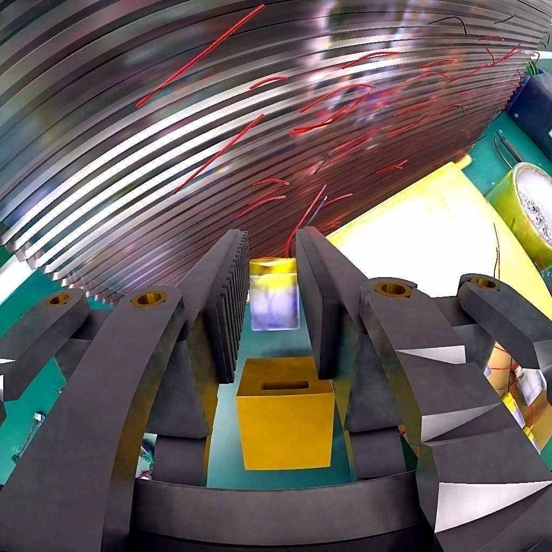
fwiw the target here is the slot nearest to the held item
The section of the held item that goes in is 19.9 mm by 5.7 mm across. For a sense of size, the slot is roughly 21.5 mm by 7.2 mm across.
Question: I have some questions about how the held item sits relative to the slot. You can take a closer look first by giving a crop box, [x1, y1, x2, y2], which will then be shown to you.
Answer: [160, 200, 410, 450]
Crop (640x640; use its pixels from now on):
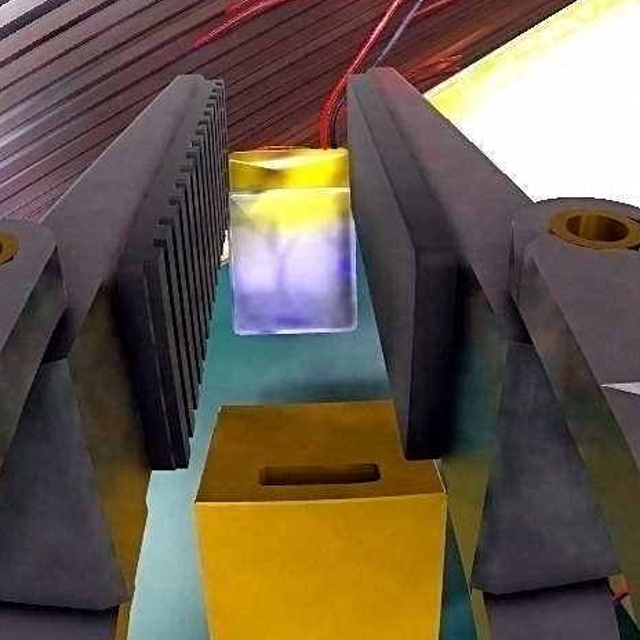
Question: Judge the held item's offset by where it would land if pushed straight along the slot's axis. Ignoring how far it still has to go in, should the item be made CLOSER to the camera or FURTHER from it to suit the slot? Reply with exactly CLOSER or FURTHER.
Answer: FURTHER
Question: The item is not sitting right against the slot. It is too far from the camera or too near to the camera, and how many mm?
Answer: Too near to the camera, by 1.7 mm.
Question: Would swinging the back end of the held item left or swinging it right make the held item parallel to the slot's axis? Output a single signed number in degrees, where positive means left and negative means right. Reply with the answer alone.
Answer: 0
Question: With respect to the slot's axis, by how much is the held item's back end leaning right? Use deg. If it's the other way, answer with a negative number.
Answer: 0
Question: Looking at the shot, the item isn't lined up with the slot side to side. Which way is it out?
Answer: Left
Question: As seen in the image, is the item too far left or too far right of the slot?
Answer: Too far left
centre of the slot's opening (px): (319, 475)
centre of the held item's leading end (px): (295, 329)
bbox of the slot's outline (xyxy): [257, 462, 381, 486]
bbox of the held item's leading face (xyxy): [232, 322, 357, 336]
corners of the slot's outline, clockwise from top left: (259, 467), (377, 462), (381, 481), (257, 486)
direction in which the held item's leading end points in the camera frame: [0.04, 0.99, 0.11]
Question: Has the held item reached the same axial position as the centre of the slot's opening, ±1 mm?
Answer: no
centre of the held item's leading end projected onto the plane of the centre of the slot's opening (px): (301, 480)
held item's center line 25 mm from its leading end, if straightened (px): (289, 176)
